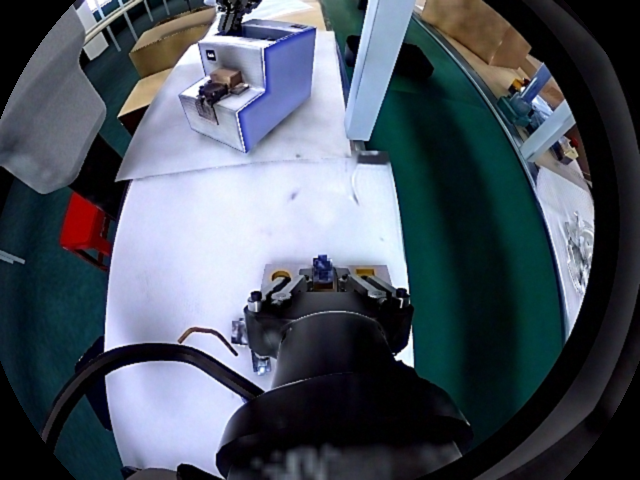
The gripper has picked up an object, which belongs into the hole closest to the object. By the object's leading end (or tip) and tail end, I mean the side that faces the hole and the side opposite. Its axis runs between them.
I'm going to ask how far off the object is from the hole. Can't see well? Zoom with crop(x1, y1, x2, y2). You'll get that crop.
crop(250, 230, 350, 330)
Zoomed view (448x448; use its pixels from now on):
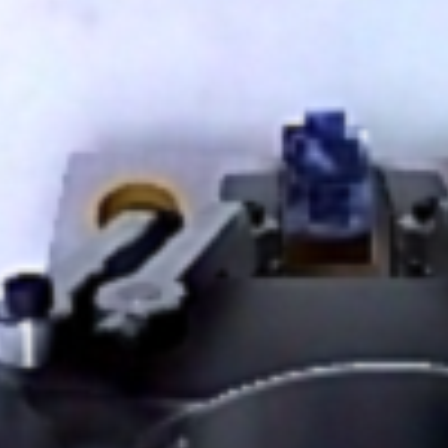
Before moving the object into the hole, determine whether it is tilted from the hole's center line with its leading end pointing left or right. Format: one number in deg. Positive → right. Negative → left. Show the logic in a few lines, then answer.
Leading end at (325, 195)
10 mm back along its center line: (327, 165)
If it were straight, that would be at (326, 165)
The difference has a component of 0.4 px right
At about 4.62 px/mm, that's 0.4 / 4.62 = 0.1 mm
Its tail end leans asin(0.1 / 10) = 1° that way, so its leading end points left
Answer: -1
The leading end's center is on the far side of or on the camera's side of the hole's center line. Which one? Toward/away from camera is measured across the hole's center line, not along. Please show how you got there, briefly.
Leading end at (325, 195), hole at (331, 217)
Gap along the axis ≈ 13.6 mm
Pushed straight in, it lands at (323, 233)
Its miss has a component of 16.2 px towards the camera
Scale that way ≈ 3.3 px/mm
Offset = 16.2 / 3.3 = 4.9 mm
Answer: camera's side
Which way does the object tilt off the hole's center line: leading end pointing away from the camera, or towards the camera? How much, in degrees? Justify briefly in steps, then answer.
Leading end at (325, 195)
10 mm back along its center line: (327, 165)
If it were straight, that would be at (326, 165)
The difference has a component of 0.1 px towards the camera
At about 3.41 px/mm, that's 0.1 / 3.41 = 0.0 mm
Its tail end leans asin(0.0 / 10) = 0° that way
Answer: 0°
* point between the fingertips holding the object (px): (325, 170)
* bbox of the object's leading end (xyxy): [282, 152, 370, 241]
